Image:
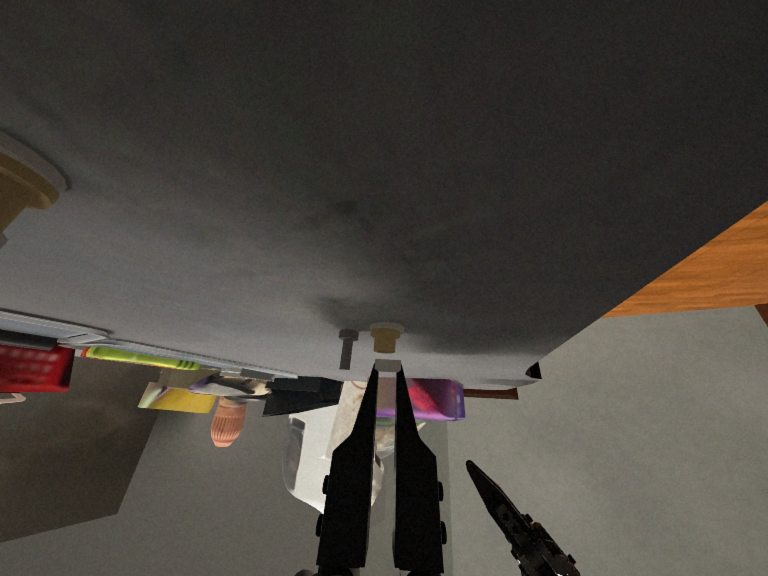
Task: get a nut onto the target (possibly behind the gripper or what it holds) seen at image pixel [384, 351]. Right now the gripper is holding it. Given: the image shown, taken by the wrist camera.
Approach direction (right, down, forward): [0.07, -0.90, 0.43]
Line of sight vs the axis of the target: 79°
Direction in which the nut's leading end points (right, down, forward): [0.05, -0.95, 0.30]
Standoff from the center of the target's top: 3 mm
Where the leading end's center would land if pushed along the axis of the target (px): (388, 351)
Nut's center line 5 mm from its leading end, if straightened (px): (387, 371)
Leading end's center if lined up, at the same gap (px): (383, 359)
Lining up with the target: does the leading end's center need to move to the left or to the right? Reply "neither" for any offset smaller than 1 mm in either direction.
Left
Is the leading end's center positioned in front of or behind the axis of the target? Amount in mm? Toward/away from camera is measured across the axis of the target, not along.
Can't tell exactly from this view: probably between 3 mm in front and 7 mm behind. I'd look again from closer, or from another side.
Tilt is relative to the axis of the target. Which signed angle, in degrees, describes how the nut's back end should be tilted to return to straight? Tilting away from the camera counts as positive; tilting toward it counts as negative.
-8°
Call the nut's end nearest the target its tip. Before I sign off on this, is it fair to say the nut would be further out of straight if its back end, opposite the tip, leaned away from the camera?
Yes
